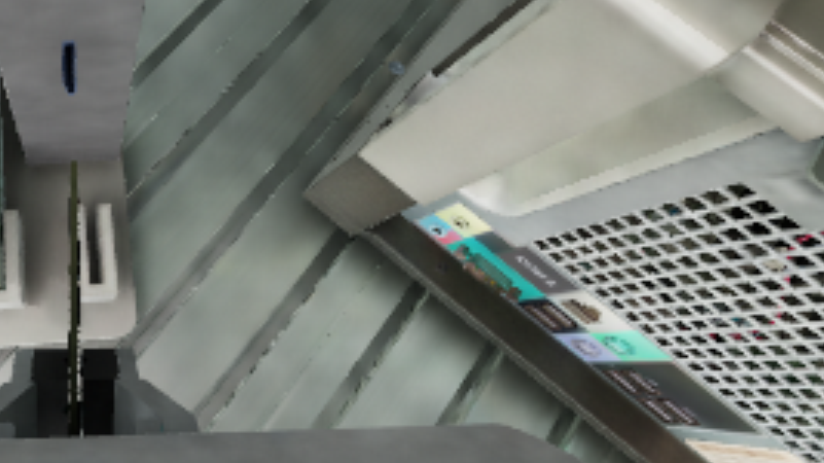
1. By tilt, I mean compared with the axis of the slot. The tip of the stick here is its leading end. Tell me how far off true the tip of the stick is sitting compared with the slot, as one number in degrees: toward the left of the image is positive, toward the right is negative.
-4°
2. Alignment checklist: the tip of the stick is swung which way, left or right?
right
